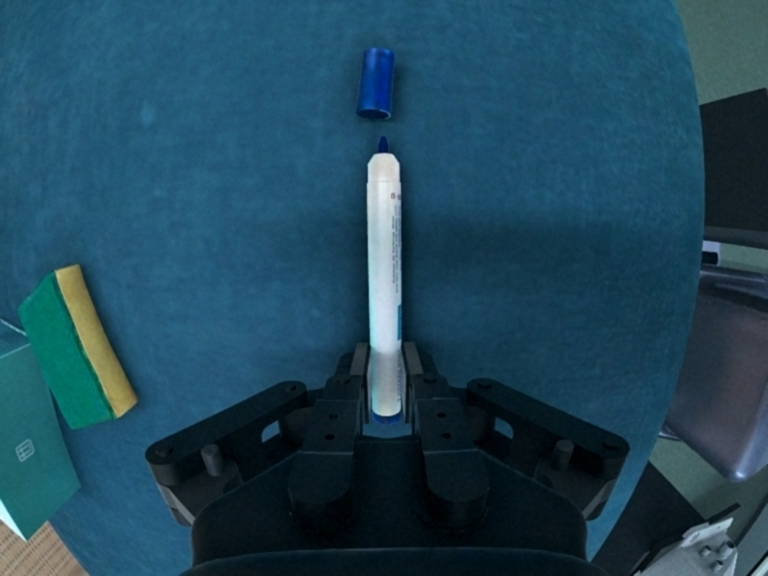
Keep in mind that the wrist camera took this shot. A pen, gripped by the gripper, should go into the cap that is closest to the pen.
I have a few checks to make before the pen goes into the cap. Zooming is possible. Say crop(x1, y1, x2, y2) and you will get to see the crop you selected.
crop(340, 100, 450, 210)
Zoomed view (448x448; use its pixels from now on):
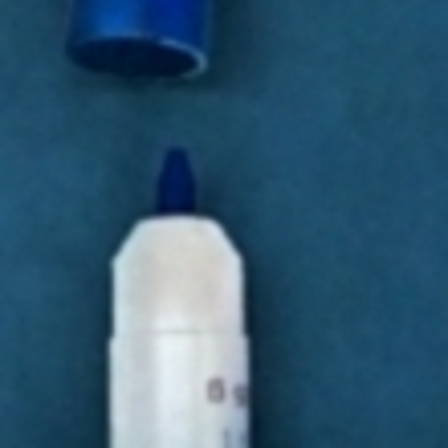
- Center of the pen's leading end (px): [176, 150]
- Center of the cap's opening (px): [134, 59]
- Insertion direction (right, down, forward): [0.08, -0.98, -0.19]
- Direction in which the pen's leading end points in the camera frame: [-0.01, -0.98, -0.21]
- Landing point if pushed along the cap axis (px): [183, 61]
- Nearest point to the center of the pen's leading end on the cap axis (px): [126, 148]
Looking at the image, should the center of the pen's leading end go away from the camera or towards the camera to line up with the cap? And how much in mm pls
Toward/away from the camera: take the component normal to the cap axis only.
0.7 mm away
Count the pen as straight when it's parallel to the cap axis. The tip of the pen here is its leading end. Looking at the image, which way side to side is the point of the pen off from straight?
Left
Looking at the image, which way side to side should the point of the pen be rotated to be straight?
Right
